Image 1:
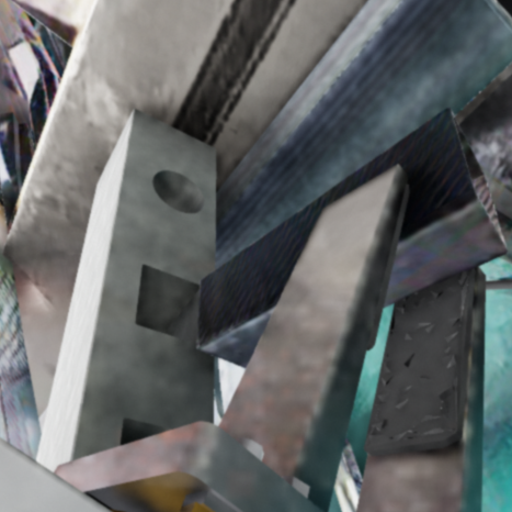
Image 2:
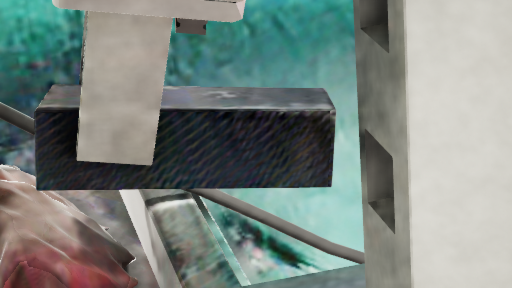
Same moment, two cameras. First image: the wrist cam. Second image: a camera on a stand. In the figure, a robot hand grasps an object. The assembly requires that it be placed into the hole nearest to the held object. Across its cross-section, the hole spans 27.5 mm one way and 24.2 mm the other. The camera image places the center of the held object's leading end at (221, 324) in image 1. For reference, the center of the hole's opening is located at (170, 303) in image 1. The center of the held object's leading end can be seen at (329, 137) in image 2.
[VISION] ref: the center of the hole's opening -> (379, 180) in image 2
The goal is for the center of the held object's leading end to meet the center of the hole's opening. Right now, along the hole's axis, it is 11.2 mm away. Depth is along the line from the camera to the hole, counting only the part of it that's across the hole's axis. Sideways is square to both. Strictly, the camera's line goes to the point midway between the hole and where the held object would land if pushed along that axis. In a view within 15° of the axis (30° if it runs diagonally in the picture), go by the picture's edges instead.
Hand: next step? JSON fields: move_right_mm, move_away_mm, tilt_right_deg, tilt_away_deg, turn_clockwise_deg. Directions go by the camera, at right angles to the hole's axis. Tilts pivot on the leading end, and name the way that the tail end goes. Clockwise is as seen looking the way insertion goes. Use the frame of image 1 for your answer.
{"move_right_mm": -18.2, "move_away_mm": 3.4, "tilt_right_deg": -14, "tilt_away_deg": 0, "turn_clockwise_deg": 3}

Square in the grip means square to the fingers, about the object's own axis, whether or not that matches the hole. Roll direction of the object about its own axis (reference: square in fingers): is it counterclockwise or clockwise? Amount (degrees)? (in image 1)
Counterclockwise, 21°
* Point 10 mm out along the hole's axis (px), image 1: (183, 287)
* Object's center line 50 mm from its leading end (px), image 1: (339, 259)
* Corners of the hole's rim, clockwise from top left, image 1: (142, 263), (202, 285), (200, 345), (135, 324)
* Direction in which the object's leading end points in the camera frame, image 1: [-0.69, 0.38, 0.62]
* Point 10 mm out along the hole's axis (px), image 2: (350, 186)
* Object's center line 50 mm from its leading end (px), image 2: (175, 136)
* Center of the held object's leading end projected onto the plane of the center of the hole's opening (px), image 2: (362, 131)
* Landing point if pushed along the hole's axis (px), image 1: (206, 341)

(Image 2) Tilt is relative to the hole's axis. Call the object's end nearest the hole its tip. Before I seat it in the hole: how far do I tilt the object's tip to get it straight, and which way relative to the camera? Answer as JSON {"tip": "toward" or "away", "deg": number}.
{"tip": "away", "deg": 8}

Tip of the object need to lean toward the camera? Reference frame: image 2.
No
